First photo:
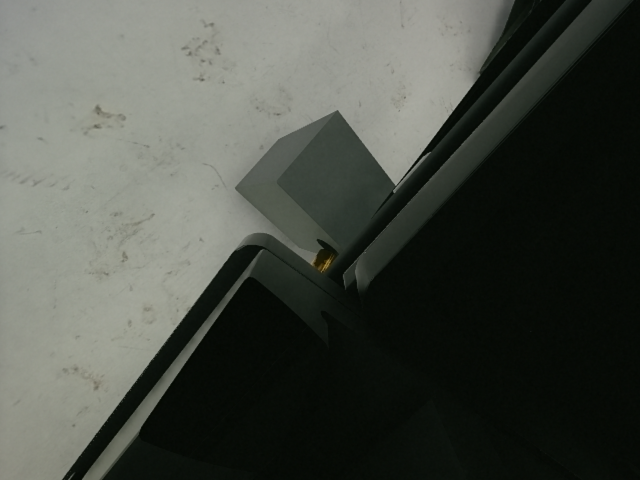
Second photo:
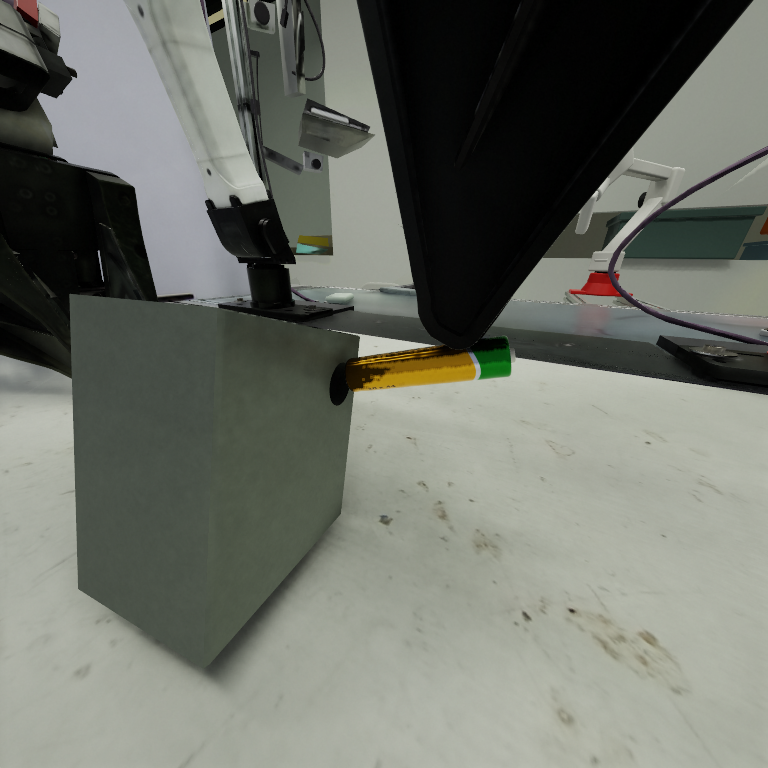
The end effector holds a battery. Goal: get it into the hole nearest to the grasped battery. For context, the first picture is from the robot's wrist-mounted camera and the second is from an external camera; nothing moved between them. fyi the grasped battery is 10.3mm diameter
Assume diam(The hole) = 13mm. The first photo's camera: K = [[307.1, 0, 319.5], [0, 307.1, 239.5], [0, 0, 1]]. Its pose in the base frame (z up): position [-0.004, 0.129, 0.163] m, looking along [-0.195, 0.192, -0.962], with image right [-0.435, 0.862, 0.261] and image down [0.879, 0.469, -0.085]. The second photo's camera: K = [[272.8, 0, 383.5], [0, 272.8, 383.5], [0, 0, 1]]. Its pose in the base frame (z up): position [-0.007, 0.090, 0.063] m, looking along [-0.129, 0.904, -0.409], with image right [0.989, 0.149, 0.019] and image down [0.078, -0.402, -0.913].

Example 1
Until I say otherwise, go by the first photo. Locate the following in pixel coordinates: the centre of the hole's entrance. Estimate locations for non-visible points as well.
(328, 247)

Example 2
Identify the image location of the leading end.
(329, 255)

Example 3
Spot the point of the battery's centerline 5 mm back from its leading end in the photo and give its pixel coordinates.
(324, 264)

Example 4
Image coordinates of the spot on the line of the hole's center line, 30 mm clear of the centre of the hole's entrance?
(287, 301)

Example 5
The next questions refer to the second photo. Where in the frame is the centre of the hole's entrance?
(340, 384)

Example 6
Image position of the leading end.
(352, 375)

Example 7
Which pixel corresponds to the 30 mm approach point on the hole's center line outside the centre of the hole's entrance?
(442, 401)

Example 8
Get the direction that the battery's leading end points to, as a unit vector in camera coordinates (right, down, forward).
[-0.93, 0.10, 0.36]

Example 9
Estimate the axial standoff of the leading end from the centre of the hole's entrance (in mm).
2.7 mm

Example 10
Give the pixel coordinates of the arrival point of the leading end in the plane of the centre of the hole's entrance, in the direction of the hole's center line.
(343, 374)

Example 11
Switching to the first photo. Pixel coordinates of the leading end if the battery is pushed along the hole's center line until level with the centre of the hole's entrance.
(333, 250)

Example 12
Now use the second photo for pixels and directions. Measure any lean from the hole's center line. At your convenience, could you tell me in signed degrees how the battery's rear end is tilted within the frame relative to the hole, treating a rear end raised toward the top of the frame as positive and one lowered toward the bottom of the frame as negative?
+14°

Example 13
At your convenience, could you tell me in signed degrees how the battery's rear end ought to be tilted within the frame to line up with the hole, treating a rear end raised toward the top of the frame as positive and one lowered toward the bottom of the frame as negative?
-14°

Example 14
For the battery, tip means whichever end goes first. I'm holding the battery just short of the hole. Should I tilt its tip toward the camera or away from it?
Toward the camera.

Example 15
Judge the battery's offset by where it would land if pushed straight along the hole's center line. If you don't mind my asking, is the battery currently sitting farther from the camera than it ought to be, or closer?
farther

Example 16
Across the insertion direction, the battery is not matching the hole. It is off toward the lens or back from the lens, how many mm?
Back from the lens, 0.9 mm.
